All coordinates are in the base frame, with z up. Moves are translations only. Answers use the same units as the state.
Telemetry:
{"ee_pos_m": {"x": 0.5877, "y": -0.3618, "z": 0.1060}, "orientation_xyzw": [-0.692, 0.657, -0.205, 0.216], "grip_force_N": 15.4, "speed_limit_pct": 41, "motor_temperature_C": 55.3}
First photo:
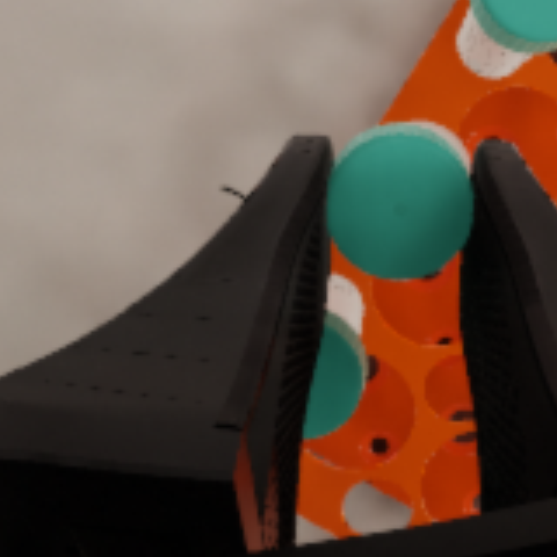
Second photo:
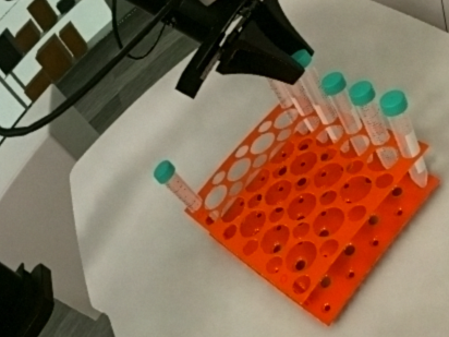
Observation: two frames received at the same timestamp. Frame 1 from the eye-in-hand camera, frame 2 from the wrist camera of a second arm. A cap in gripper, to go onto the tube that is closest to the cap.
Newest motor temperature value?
55.3 C
